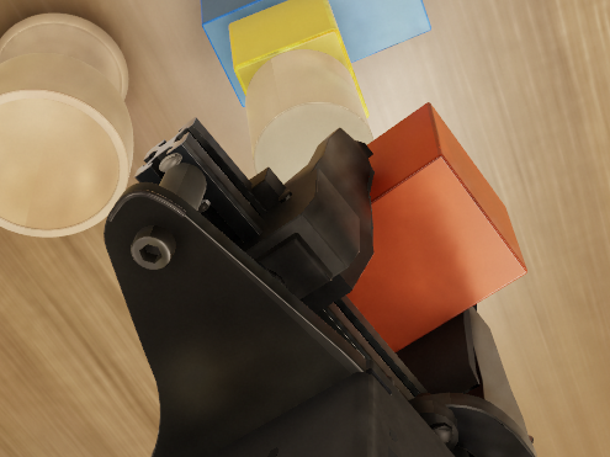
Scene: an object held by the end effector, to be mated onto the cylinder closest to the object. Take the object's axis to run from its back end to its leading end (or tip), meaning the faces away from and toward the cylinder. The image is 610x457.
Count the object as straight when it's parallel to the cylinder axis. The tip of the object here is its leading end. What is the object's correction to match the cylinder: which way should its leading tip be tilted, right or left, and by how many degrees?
Left, 6 degrees
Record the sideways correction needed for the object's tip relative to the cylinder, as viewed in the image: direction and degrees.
Left, 6°
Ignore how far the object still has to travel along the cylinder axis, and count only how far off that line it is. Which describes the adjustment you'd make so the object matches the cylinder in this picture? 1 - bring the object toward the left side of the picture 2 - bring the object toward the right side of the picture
1
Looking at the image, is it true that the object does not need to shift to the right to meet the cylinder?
Yes
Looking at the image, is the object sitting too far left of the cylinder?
No
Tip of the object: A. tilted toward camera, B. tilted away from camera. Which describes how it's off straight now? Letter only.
B
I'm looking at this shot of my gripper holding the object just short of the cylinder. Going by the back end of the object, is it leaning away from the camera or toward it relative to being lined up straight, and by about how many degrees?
Toward the camera, 12°
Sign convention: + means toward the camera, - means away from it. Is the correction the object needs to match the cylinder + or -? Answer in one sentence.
The correction is +.
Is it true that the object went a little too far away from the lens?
Yes
